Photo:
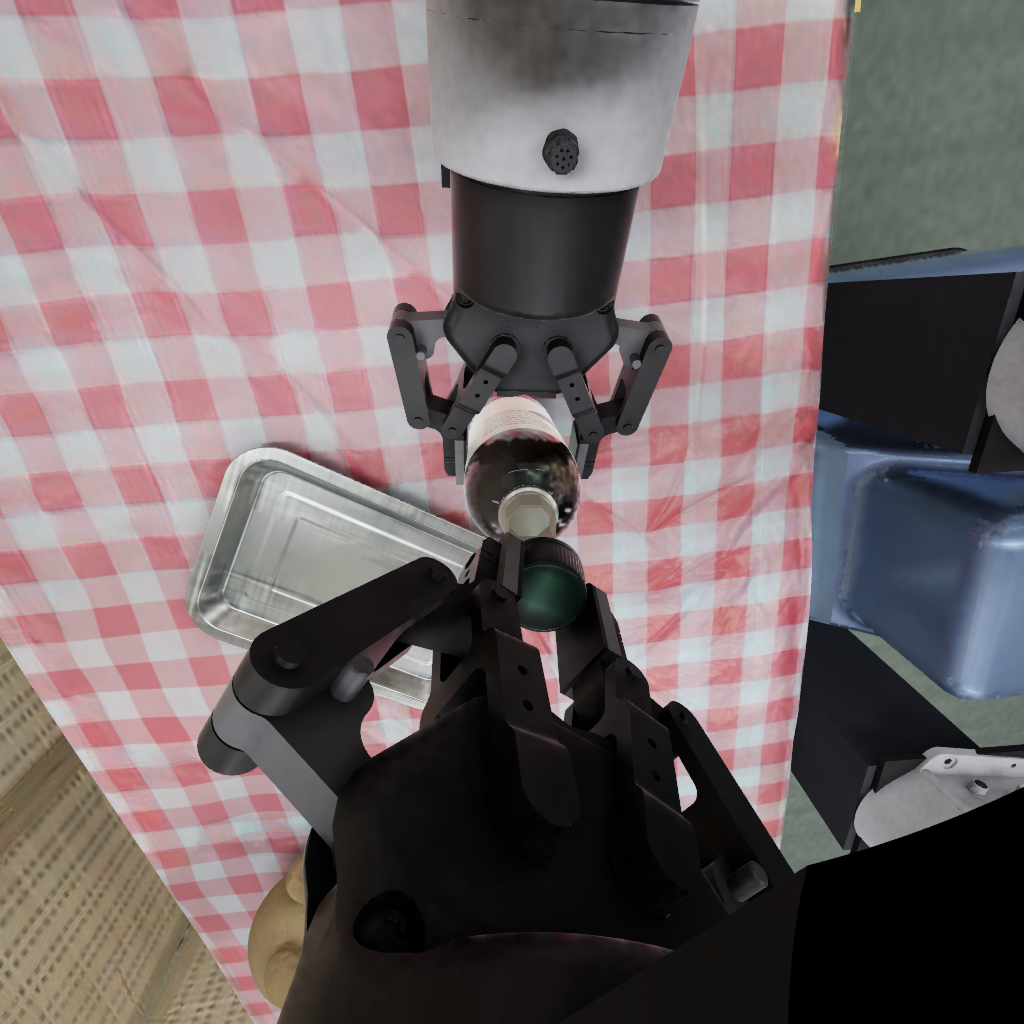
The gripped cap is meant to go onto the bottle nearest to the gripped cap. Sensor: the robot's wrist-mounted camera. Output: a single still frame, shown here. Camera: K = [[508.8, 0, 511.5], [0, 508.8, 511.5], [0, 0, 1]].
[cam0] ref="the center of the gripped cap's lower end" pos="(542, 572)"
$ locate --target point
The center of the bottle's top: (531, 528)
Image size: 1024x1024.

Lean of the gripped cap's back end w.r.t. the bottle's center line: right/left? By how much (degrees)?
5.3 deg left

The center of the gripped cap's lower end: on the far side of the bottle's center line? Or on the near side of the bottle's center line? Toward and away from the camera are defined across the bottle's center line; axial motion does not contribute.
near side

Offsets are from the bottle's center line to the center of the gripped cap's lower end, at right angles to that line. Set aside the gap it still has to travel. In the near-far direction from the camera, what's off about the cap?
It's too near the camera.

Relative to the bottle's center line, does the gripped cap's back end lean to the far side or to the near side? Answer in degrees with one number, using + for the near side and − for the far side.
-0.8

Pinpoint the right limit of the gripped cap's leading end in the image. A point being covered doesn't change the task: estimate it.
(582, 566)

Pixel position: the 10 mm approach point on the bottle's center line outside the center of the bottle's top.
(532, 538)

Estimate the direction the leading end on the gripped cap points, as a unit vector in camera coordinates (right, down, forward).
[0.04, -0.41, 0.91]

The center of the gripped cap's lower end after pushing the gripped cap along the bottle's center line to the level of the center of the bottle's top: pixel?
(532, 524)

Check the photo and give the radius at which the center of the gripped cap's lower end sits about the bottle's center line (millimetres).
2.1
